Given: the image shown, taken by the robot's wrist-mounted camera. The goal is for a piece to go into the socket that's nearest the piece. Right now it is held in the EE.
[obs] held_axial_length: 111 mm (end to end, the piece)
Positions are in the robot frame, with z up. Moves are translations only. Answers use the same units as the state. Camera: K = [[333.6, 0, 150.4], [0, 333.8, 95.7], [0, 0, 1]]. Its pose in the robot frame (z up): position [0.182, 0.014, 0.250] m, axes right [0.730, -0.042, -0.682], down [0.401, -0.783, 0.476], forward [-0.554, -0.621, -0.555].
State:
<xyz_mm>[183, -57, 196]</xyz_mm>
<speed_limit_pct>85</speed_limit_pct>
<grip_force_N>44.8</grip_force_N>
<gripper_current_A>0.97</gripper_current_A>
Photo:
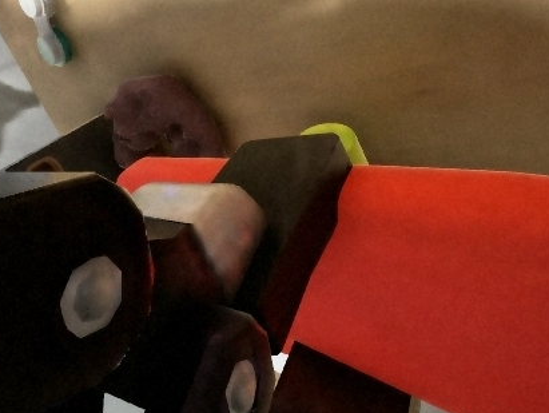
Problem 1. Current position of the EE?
[183, -57, 196]
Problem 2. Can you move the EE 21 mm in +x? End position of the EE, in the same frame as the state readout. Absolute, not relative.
[204, -57, 196]
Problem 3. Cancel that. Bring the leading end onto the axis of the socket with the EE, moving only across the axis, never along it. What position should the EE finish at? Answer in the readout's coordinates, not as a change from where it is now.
[181, -54, 191]
